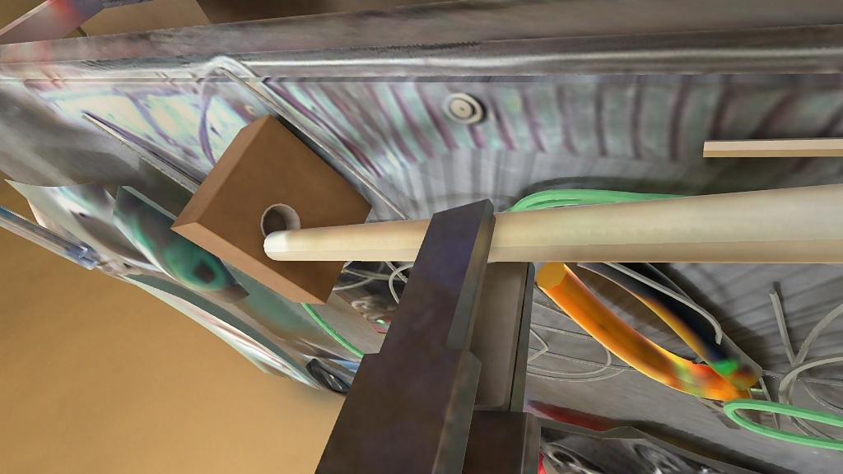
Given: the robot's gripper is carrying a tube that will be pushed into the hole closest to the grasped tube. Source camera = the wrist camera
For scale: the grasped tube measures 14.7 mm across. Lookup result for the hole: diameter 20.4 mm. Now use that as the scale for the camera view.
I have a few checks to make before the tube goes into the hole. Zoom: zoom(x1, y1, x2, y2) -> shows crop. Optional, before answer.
zoom(210, 170, 360, 320)
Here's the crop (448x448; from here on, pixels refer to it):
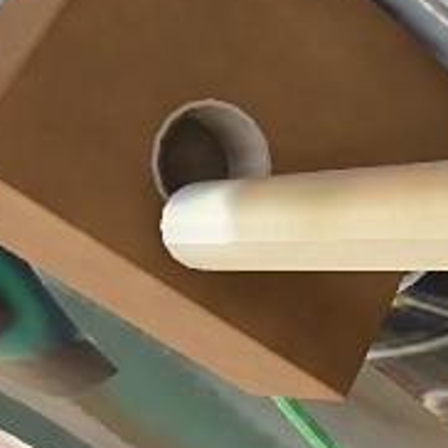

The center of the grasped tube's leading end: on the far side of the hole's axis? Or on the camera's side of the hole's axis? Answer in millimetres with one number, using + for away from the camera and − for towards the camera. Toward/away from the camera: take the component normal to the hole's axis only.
-5.4

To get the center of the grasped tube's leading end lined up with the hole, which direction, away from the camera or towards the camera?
Away

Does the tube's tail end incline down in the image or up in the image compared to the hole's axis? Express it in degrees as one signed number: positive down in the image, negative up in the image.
2

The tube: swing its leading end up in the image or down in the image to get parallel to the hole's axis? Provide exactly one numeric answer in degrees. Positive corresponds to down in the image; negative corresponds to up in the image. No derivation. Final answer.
2

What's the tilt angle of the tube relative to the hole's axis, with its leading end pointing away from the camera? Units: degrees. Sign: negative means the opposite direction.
-1
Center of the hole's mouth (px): (213, 163)
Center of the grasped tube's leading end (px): (200, 225)
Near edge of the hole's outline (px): (157, 170)
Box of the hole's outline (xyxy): [158, 105, 265, 222]
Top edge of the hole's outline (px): (204, 104)
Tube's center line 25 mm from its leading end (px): (281, 222)
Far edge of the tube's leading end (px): (239, 219)
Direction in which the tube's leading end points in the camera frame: [-0.74, 0.03, 0.67]
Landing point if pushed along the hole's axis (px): (193, 226)
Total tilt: 2 degrees
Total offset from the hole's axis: 11.6 mm
